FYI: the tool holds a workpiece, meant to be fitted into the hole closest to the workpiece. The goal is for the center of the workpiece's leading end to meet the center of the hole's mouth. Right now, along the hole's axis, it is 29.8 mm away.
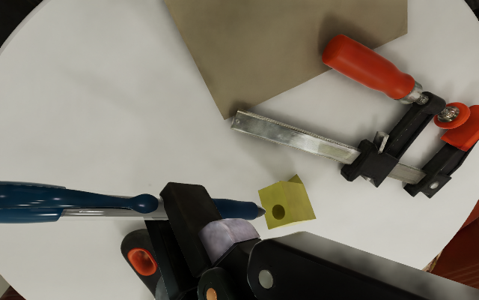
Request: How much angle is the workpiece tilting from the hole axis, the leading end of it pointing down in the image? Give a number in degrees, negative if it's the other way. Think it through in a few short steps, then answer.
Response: Leading end at (263, 211)
50 mm back along its center line: (213, 209)
If it were straight, that would be at (210, 214)
The difference has a component of 4.8 px up in the image
At about 1.98 px/mm, that's 4.8 / 1.98 = 2.4 mm
Its tail end leans asin(2.4 / 50) = 3° that way, so its leading end points down in the image
Answer: 3
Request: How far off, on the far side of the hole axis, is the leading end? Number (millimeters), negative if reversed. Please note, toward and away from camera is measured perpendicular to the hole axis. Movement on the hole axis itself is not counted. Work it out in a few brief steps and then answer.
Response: Leading end at (263, 211), hole at (278, 212)
Gap along the axis ≈ 29.8 mm
Pushed straight in, it lands at (284, 210)
Its miss has a component of 6.4 px closer to the camera
Scale that way ≈ 1.08 px/mm
Offset = 6.4 / 1.08 = 5.9 mm
Answer: -5.9
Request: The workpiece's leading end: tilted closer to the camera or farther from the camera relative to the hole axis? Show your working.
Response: Leading end at (263, 211)
50 mm back along its center line: (213, 209)
If it were straight, that would be at (210, 214)
The difference has a component of 3.6 px closer to the camera
At about 1.3 px/mm, that's 3.6 / 1.3 = 2.8 mm
Its tail end leans asin(2.8 / 50) = 3° that way, so its leading end points farther from the camera
Answer: farther
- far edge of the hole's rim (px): (272, 212)
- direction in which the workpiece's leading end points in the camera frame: [0.61, 0.24, 0.76]
